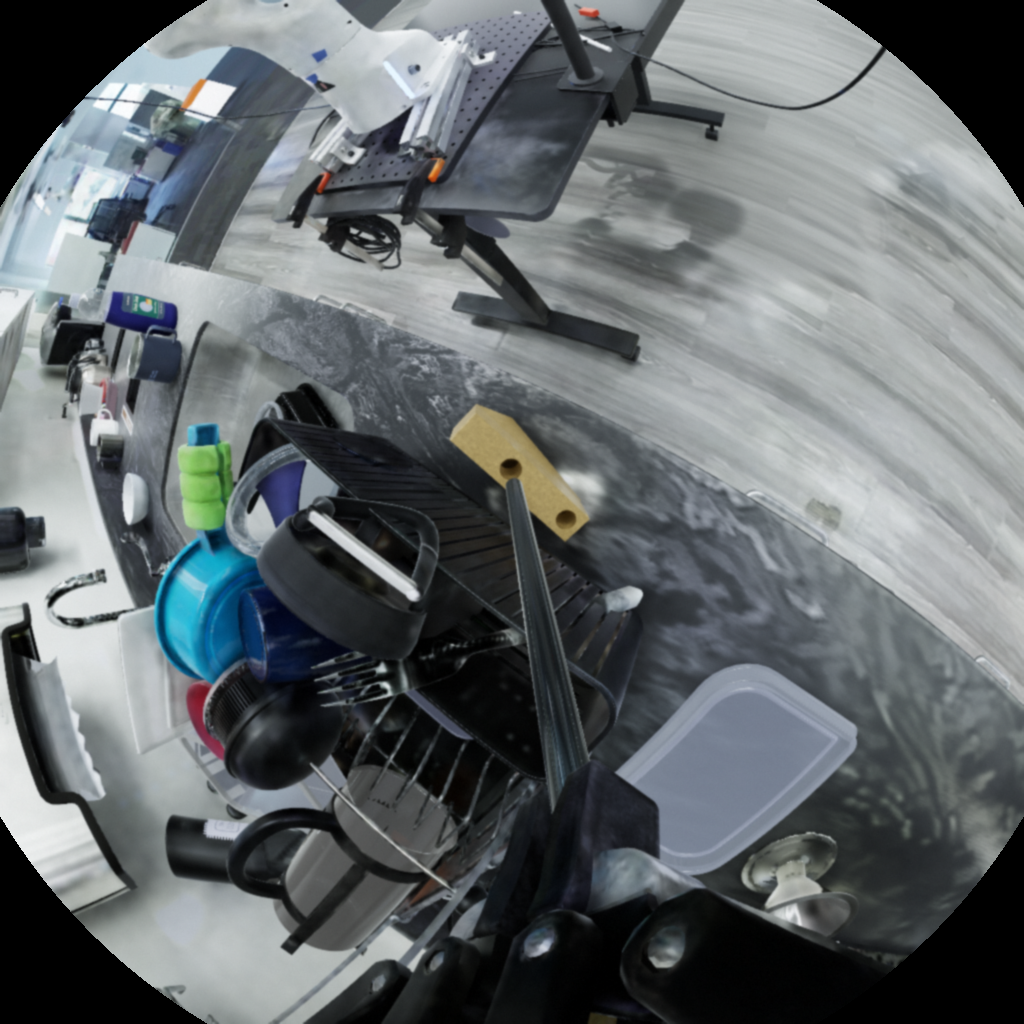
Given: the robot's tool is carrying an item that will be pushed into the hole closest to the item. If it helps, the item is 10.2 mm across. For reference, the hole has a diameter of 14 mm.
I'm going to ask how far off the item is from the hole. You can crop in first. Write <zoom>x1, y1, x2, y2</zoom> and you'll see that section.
<zoom>460, 440, 560, 540</zoom>
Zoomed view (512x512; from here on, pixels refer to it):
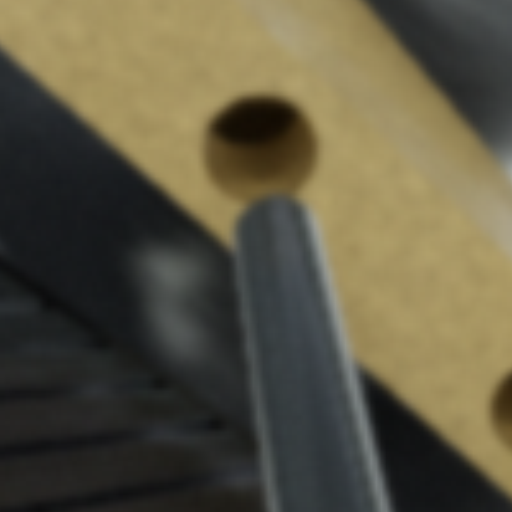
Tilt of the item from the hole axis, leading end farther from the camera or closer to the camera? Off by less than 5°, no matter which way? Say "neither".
neither
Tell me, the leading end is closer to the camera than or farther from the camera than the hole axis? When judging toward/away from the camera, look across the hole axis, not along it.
farther
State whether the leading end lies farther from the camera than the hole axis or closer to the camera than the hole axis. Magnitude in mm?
farther, 6.9 mm
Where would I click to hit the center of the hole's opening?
[260, 150]
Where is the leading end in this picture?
[276, 236]
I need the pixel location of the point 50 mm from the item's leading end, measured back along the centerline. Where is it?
[311, 418]
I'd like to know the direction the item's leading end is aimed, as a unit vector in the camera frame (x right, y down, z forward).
[-0.06, -0.40, 0.91]
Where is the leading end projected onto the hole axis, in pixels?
[266, 181]
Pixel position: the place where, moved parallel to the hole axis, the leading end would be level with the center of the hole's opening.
[270, 203]
